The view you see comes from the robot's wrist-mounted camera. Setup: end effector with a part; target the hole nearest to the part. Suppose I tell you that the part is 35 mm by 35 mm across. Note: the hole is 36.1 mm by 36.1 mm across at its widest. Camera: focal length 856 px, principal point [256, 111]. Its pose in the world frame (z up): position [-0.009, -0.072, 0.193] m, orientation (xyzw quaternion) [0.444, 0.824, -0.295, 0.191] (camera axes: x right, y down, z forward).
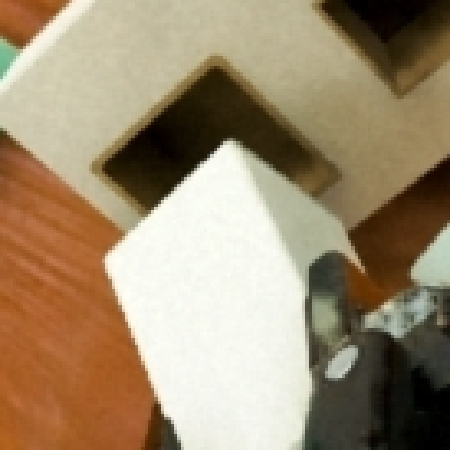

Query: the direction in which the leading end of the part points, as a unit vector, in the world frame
[-0.24, -0.94, -0.23]
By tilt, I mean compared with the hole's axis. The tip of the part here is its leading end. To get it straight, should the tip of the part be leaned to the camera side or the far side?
Lean it 8° to the far side.
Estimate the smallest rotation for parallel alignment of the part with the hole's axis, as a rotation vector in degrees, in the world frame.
[20, -4, -7]
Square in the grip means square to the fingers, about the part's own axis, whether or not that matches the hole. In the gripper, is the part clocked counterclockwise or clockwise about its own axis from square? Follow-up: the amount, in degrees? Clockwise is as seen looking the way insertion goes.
counterclockwise, 1 degree
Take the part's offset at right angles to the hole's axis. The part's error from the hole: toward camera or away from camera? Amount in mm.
Away from camera, 3.2 mm.
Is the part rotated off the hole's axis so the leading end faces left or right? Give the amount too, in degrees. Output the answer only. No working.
left, 20 degrees
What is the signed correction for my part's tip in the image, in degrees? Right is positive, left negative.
20°
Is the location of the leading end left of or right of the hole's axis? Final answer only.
right
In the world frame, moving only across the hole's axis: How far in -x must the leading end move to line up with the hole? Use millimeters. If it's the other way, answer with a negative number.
+1.3
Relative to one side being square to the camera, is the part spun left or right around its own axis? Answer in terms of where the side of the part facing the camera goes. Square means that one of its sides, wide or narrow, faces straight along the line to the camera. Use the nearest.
left
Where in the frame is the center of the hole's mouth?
[215, 171]
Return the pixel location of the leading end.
[224, 235]
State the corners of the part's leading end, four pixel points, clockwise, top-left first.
[99, 258], [229, 133], [338, 215], [219, 322]
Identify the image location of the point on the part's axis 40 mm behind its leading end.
[296, 396]
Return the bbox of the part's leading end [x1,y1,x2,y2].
[99, 133, 338, 322]
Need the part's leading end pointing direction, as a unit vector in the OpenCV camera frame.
[-0.32, -0.54, 0.78]
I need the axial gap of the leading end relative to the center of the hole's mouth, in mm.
19.8 mm
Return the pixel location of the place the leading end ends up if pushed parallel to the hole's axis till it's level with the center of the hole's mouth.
[228, 185]
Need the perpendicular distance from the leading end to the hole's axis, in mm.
4.5 mm
